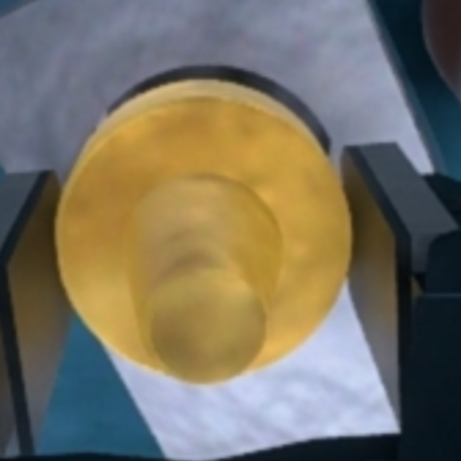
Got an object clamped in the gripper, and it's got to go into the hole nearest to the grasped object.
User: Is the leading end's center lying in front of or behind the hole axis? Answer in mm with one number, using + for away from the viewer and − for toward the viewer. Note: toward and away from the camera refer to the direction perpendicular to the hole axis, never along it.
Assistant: -0.1
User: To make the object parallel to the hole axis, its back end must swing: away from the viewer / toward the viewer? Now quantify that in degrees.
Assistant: away, 8°
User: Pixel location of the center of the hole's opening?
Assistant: (209, 191)
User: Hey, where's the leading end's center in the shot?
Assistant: (201, 210)
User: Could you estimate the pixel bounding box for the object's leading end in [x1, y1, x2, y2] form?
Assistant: [70, 79, 335, 333]
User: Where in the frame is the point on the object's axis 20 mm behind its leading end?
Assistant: (202, 254)
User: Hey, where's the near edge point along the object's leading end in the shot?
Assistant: (221, 79)
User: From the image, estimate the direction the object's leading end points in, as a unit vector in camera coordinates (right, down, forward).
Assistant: [0.04, -0.25, 0.97]
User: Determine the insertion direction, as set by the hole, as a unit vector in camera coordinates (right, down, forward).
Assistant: [0.11, -0.38, 0.92]
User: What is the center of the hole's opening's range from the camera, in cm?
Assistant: 15.6 cm
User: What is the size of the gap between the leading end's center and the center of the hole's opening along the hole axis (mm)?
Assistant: 7.7 mm
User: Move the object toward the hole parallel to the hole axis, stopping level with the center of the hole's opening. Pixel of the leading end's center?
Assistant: (205, 190)
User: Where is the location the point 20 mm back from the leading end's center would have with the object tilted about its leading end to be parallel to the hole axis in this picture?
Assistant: (191, 273)
